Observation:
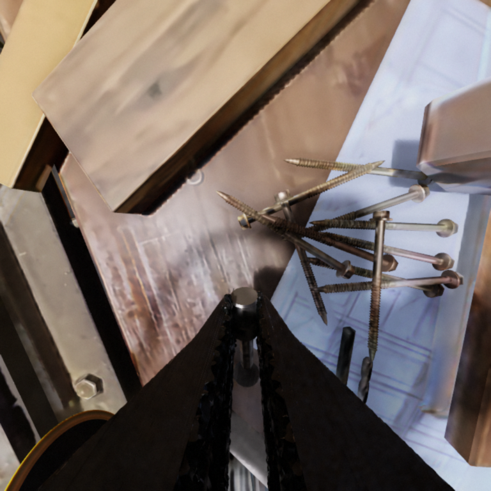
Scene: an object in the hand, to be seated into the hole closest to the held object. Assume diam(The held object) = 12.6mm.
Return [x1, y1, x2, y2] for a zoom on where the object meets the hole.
[180, 280, 300, 400]
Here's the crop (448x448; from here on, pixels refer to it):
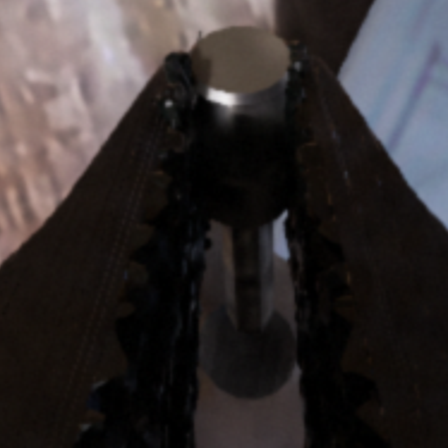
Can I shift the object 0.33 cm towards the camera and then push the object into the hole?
Not yet. Swing the object's back end 7.3° right, pivoting on its leading end. Then make that move, and push it straight in.
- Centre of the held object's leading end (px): (250, 315)
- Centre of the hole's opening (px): (247, 346)
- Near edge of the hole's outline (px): (238, 398)
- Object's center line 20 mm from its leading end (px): (246, 220)
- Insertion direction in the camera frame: [-0.10, 0.87, 0.49]
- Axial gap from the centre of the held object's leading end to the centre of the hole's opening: 0.17 cm
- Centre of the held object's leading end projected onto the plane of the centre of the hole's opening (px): (249, 322)
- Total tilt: 7.3°
